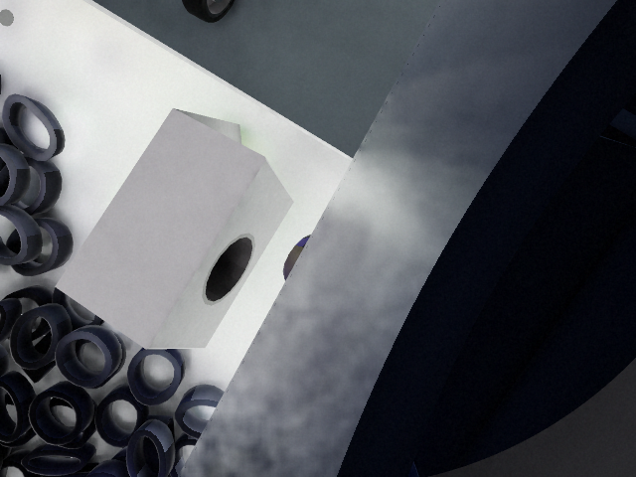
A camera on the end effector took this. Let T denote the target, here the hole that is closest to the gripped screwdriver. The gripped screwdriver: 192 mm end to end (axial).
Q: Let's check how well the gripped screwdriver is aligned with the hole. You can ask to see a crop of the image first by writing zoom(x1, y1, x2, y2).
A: zoom(70, 130, 330, 390)
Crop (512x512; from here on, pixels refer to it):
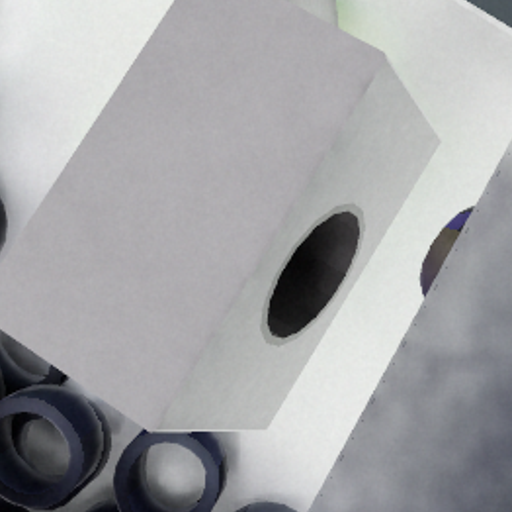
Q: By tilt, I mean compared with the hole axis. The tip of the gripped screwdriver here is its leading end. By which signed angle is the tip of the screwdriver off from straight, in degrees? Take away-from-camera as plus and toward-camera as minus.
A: +7°
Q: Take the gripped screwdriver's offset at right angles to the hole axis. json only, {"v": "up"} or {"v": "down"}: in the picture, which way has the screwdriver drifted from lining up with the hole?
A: {"v": "up"}
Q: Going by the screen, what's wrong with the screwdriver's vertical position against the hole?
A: It's high
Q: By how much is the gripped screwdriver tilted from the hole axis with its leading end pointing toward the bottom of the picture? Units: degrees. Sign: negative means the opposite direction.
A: -3
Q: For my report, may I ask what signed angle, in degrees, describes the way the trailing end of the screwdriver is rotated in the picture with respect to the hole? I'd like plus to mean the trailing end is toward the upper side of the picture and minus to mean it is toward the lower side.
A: -3°
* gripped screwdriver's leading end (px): [451, 249]
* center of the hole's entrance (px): [315, 275]
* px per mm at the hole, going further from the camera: 1.8
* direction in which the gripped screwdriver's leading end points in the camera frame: [-0.80, -0.48, 0.35]
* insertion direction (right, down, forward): [-0.85, -0.47, 0.24]
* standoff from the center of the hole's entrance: 21.8 mm
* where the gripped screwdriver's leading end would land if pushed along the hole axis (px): [357, 195]
